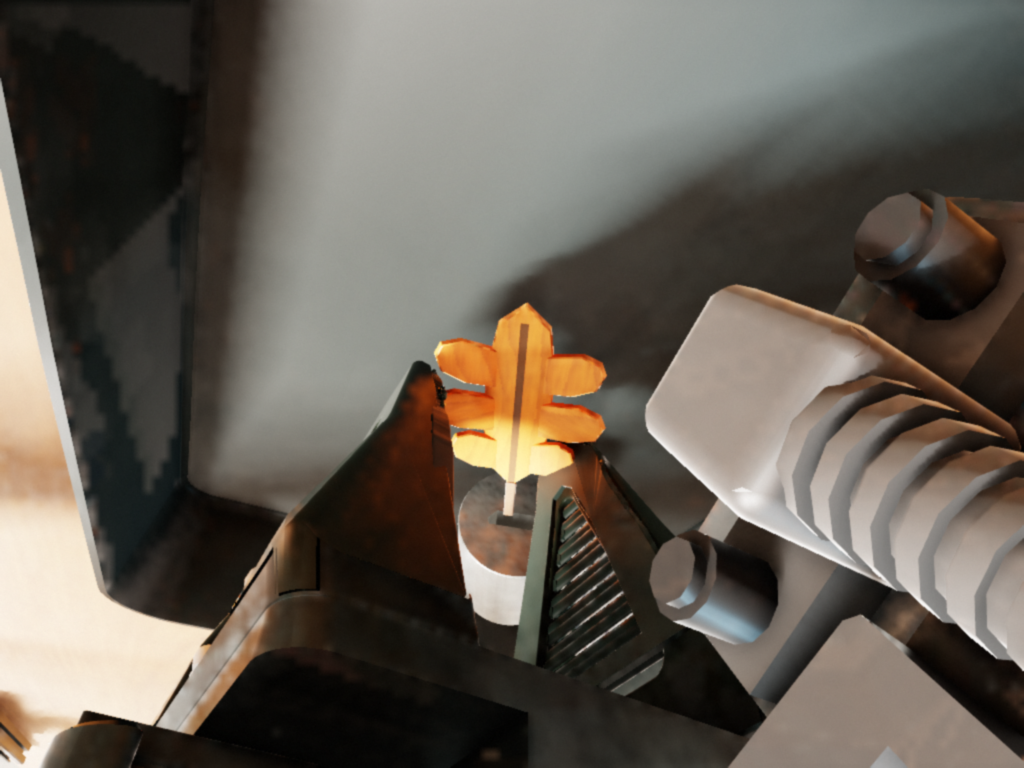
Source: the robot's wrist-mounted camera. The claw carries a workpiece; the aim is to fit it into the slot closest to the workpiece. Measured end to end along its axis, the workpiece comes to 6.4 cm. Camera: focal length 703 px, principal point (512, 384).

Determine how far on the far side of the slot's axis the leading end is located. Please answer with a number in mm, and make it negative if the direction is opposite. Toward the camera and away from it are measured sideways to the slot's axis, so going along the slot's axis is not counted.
+0.3
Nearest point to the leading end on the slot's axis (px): (518, 515)
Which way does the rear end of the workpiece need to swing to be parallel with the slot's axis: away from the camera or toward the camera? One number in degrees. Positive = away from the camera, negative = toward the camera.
-9
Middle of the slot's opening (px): (517, 520)
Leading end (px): (508, 512)
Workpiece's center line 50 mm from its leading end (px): (521, 363)
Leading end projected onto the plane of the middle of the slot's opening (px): (507, 518)
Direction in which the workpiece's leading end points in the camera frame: [-0.06, 0.72, 0.69]
